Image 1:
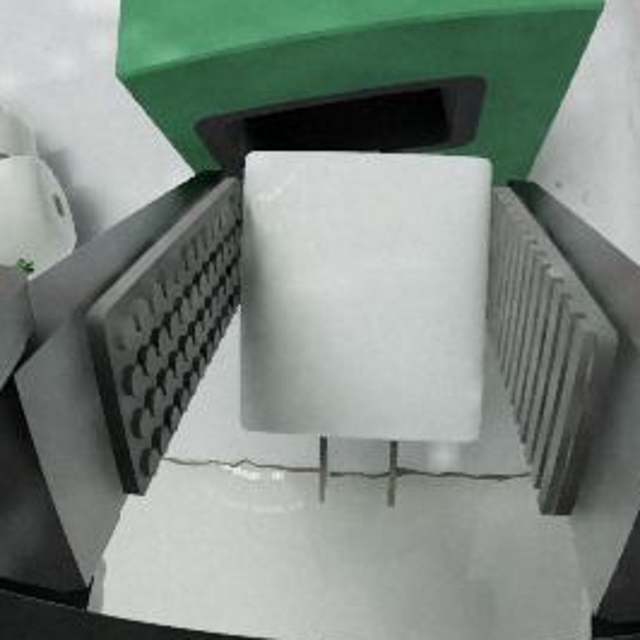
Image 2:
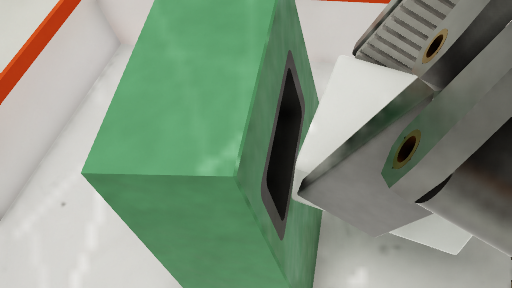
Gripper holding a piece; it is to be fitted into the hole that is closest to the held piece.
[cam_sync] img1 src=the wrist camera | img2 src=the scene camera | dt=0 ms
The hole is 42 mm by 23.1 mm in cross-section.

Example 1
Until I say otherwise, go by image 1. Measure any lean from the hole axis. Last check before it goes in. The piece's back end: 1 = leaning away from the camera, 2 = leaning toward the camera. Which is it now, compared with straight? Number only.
1

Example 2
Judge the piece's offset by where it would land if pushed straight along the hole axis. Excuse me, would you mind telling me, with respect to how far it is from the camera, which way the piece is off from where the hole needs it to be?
Too near the camera

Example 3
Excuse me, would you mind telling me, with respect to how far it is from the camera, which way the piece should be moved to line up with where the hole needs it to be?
Farther from the camera

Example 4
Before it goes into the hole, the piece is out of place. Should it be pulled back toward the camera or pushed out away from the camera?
Pushed out

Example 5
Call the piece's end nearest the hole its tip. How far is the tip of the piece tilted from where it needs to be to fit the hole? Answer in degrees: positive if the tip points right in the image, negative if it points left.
+10°

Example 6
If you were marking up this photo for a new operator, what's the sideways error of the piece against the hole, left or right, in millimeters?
Right, 3.7 mm
